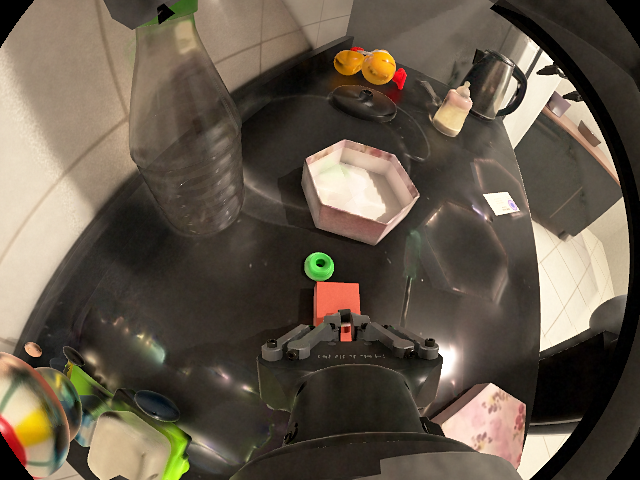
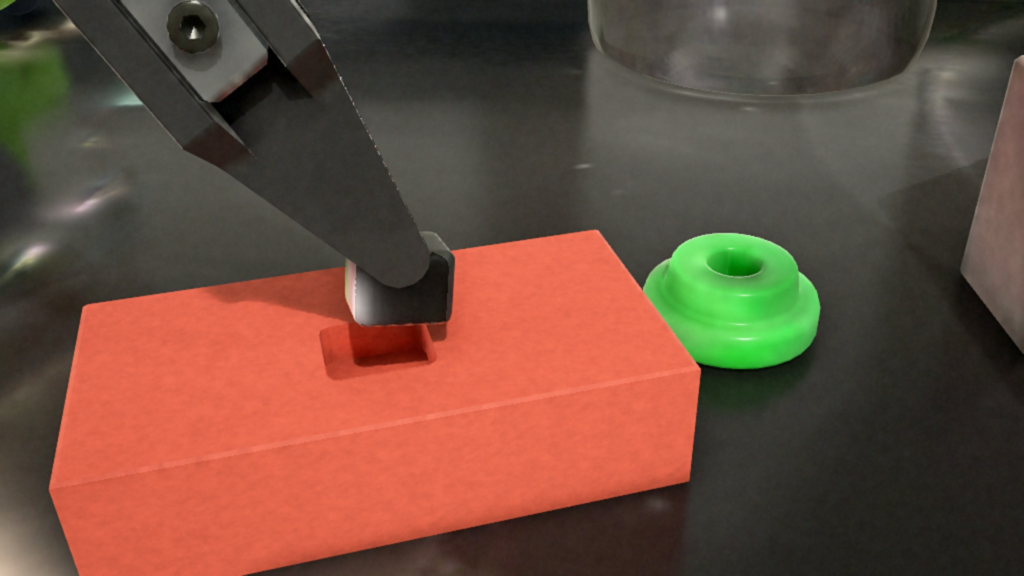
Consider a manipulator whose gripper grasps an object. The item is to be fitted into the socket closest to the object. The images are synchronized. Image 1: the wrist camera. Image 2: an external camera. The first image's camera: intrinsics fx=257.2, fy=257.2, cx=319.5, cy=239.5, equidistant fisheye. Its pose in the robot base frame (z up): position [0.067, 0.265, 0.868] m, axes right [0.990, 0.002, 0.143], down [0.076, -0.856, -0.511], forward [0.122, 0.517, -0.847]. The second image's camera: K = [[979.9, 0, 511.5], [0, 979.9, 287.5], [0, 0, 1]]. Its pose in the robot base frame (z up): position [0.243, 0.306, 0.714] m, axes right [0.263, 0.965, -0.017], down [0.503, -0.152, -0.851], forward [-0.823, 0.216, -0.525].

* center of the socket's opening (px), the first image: [342, 324]
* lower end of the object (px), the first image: [344, 319]
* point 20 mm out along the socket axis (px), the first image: [347, 319]
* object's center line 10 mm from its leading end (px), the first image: [344, 315]
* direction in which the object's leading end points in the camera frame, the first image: [0.05, 0.64, 0.77]
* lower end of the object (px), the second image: [397, 313]
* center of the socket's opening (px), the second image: [377, 345]
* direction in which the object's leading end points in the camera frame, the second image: [-0.07, 0.94, 0.32]
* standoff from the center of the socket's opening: 5 mm
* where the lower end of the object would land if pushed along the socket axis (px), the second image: [400, 343]
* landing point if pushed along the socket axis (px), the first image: [343, 321]

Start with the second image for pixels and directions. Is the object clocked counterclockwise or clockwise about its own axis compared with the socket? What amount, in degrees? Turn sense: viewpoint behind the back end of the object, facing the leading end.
counterclockwise, 2°

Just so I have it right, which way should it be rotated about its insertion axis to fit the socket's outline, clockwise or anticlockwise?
Clockwise

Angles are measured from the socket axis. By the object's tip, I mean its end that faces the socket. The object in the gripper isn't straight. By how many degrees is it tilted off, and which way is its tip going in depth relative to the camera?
12°, tip toward the camera

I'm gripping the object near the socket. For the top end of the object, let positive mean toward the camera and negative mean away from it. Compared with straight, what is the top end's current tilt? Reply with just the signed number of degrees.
-12

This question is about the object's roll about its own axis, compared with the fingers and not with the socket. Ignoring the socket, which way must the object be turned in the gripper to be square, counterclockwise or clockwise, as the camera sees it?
It must be turned clockwise in the gripper.

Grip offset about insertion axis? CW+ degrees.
-5°

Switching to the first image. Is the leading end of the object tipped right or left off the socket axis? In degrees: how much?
right, 11°

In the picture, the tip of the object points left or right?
right
